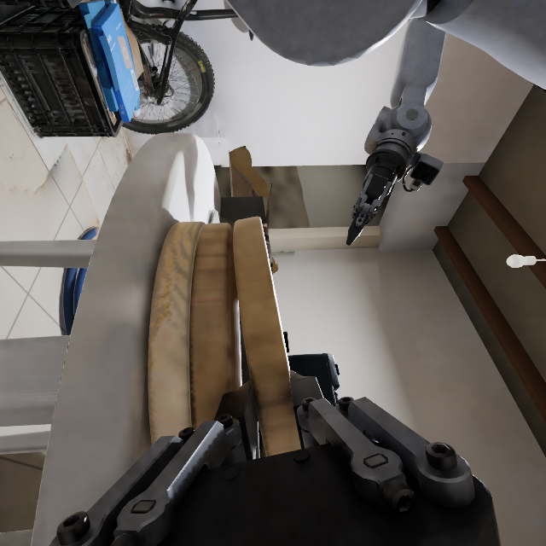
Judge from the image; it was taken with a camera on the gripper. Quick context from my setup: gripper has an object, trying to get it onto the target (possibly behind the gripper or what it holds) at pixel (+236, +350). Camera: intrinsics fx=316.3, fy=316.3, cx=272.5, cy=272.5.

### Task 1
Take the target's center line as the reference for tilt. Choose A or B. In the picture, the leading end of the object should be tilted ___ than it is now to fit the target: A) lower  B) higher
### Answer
B

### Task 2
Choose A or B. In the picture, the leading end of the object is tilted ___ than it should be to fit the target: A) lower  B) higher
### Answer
A

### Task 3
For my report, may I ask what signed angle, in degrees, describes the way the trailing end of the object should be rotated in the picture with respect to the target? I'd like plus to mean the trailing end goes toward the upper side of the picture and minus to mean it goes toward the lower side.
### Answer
-7°

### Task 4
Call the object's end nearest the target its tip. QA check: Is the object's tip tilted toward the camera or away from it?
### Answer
The tip is tilted 6° away from the camera.

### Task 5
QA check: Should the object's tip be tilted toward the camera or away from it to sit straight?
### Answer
The tip should be tilted 6° toward the camera.
